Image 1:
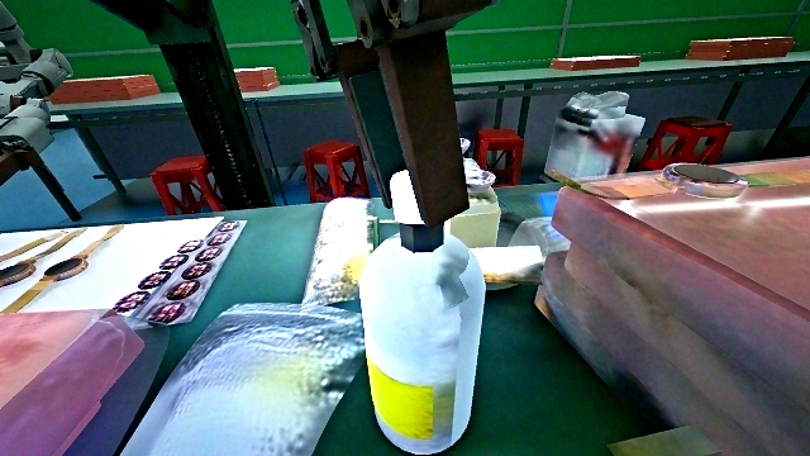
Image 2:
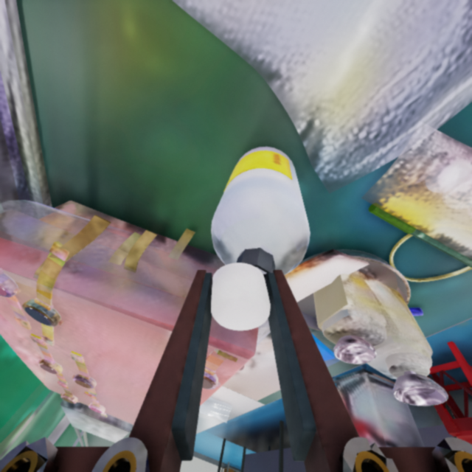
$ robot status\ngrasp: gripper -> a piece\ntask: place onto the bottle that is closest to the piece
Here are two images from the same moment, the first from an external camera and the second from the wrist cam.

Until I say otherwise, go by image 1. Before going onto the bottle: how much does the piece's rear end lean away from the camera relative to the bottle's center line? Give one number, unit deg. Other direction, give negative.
+10
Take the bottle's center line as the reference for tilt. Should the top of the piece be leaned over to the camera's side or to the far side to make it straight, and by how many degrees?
To the camera's side, 10 degrees.
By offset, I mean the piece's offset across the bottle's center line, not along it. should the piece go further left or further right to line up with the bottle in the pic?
further left
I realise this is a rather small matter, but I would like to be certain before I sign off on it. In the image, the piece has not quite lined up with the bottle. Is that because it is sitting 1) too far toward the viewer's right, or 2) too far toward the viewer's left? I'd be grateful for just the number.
1
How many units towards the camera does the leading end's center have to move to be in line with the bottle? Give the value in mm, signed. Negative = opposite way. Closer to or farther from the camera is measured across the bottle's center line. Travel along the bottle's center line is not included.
-7.4
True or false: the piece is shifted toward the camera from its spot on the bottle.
True
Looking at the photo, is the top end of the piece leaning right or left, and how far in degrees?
Left, 7°
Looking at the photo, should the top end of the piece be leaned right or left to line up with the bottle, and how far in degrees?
Right, 7°
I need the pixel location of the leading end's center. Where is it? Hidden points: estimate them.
[424, 212]
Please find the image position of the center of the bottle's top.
[421, 215]
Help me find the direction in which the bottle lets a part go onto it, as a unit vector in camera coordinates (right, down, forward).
[0.05, 0.85, 0.53]
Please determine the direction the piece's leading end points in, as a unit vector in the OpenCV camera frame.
[0.16, 0.92, 0.36]
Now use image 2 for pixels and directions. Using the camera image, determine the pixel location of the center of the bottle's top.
[252, 280]
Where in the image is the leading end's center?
[238, 282]
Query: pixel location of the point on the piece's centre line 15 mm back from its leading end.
[239, 306]
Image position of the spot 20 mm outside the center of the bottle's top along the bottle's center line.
[247, 311]
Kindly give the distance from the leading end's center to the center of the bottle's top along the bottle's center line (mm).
5.7 mm
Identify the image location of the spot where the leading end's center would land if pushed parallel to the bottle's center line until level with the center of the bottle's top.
[240, 274]
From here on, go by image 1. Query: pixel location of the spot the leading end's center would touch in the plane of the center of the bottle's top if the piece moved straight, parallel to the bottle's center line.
[424, 223]
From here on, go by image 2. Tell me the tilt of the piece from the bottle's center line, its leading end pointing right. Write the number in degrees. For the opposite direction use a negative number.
-12
